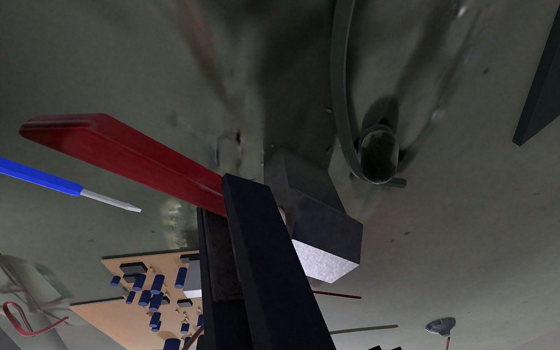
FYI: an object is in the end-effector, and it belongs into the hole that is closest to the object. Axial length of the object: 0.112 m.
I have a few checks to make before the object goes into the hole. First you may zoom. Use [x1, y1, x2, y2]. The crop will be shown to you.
[180, 90, 350, 260]
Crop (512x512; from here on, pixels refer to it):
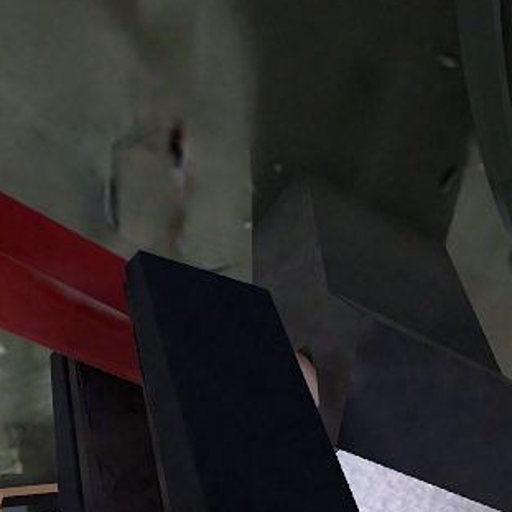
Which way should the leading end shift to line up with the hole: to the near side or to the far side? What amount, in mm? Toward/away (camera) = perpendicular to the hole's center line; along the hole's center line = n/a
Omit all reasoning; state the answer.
far side, 9.0 mm
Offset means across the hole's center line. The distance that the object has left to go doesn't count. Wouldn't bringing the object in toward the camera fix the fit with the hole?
No
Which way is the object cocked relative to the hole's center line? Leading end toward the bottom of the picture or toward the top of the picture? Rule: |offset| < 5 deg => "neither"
neither
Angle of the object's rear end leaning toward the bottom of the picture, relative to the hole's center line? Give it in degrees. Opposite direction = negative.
-1
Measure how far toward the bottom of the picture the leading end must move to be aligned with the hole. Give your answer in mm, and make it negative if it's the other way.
-0.1
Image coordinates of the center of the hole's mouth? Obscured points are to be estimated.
(289, 391)
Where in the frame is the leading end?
(308, 400)
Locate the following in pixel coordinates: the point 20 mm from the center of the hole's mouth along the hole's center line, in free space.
(196, 354)
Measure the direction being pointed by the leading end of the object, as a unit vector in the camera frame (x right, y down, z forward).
[0.81, 0.43, 0.40]
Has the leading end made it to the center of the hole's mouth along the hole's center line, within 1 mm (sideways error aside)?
yes
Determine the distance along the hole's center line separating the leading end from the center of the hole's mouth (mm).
0.3 mm
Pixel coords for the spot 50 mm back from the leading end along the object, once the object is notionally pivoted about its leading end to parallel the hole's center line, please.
(40, 290)
